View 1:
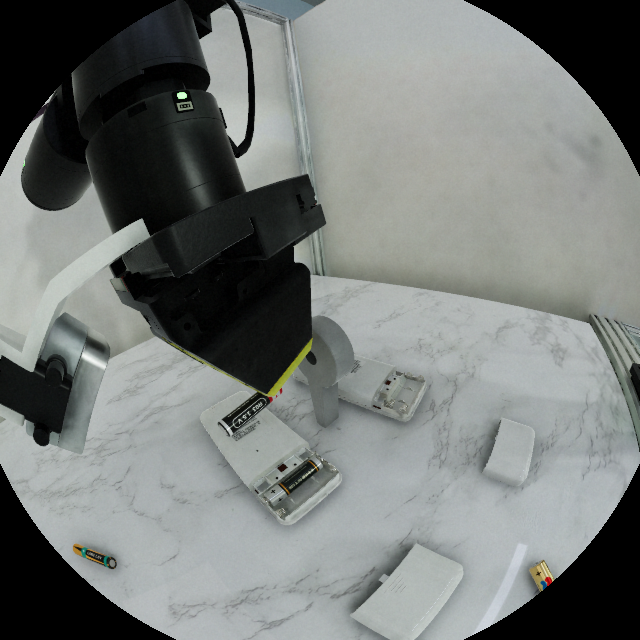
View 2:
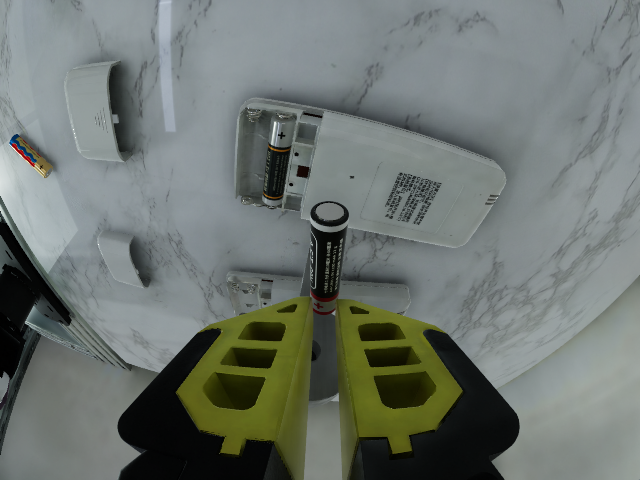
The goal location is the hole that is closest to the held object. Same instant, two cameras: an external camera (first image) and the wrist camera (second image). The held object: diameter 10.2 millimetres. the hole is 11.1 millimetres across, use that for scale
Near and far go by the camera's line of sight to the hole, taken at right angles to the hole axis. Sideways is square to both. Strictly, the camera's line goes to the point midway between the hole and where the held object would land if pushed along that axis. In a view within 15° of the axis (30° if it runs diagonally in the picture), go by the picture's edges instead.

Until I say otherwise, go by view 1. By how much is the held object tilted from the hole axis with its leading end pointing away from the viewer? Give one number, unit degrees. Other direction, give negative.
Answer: 8

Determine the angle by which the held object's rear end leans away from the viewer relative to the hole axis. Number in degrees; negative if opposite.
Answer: -8

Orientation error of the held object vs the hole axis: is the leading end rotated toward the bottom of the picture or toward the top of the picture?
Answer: Up

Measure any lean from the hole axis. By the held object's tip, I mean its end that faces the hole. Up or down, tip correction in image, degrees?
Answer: Down 6°

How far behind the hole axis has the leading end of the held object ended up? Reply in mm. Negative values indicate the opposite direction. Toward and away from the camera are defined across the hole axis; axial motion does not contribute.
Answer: 4.2

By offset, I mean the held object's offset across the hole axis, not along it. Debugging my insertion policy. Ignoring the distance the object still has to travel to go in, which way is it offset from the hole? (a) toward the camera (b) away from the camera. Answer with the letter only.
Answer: b

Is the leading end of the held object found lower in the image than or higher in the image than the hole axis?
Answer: Lower

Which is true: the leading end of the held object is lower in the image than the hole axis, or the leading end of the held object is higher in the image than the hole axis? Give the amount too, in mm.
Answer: 4.4 mm lower

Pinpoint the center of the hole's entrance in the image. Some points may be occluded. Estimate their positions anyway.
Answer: [310, 357]

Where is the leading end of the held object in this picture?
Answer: [278, 385]

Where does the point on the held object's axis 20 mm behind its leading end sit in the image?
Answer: [254, 404]

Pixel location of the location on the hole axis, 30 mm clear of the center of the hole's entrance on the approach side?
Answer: [274, 379]

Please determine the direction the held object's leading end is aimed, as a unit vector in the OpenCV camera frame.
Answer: [0.58, -0.40, 0.71]

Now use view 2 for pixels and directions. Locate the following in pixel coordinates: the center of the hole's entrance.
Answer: [308, 349]

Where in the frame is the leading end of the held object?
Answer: [323, 305]

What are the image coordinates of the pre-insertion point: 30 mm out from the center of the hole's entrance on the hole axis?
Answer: [322, 317]

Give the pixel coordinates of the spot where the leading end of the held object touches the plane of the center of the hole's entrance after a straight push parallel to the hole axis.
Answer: [310, 338]

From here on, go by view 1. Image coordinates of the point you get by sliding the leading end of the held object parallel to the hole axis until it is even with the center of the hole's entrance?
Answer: [311, 364]
